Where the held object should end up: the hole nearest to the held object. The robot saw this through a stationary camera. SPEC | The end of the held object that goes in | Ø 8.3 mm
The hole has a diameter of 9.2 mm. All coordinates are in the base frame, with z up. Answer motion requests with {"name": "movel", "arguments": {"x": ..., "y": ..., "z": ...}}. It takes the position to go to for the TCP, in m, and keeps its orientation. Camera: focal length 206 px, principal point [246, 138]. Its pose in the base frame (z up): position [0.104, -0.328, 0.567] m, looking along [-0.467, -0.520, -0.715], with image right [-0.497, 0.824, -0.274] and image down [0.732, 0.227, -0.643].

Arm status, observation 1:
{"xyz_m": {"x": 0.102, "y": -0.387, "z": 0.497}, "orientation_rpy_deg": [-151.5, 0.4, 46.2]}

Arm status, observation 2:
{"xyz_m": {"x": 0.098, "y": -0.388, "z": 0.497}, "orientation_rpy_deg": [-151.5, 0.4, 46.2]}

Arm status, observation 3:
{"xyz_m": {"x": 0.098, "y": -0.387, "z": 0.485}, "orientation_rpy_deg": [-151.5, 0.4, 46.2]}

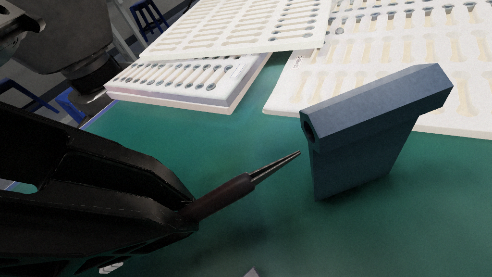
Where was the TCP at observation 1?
{"x": 0.102, "y": -0.387, "z": 0.497}
